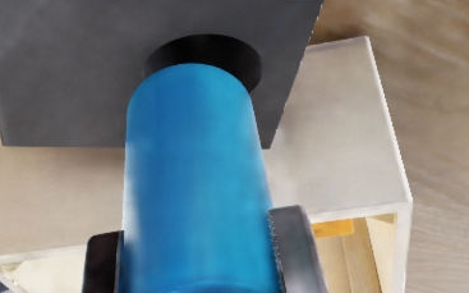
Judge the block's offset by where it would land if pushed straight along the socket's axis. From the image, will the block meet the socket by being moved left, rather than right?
No
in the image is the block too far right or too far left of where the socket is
too far left
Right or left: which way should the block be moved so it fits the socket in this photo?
right
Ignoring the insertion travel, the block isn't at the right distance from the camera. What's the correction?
Move it farther from the camera.
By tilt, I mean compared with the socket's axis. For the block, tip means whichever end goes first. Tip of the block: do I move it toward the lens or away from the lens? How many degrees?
Toward the lens, 18°
